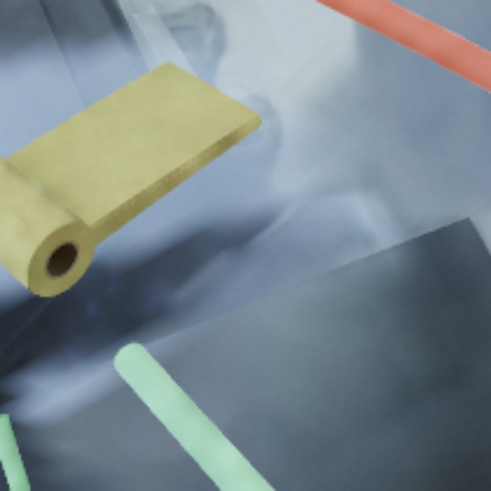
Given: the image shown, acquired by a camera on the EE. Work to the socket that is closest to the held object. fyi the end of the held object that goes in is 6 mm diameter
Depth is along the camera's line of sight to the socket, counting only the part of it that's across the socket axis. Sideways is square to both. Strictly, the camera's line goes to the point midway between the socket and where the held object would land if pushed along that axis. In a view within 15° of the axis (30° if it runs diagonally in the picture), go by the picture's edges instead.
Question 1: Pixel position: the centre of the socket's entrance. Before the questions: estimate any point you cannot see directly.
[62, 260]

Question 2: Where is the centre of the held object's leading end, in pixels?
[128, 356]

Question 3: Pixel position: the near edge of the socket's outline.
[53, 252]

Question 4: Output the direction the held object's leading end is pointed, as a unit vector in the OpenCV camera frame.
[-0.62, -0.61, 0.49]

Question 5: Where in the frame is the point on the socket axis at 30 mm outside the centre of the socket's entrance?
[177, 356]

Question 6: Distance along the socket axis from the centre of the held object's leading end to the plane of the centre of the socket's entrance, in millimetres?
17.9 mm

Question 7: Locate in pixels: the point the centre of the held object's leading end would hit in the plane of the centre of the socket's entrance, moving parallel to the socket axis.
[65, 301]

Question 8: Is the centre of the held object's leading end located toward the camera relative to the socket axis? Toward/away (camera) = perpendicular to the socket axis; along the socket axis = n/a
no

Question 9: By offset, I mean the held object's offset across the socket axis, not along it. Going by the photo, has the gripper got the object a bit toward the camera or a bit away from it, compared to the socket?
A bit away from the camera, 8.7 mm.

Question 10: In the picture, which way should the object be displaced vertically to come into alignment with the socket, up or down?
Up

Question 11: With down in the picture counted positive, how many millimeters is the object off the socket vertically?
5.3 mm

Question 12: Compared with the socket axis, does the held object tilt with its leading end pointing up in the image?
yes

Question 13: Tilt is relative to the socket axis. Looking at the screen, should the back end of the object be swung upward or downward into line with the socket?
upward

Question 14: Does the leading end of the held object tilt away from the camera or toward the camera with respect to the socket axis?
away

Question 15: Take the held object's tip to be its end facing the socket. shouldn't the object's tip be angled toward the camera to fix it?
yes
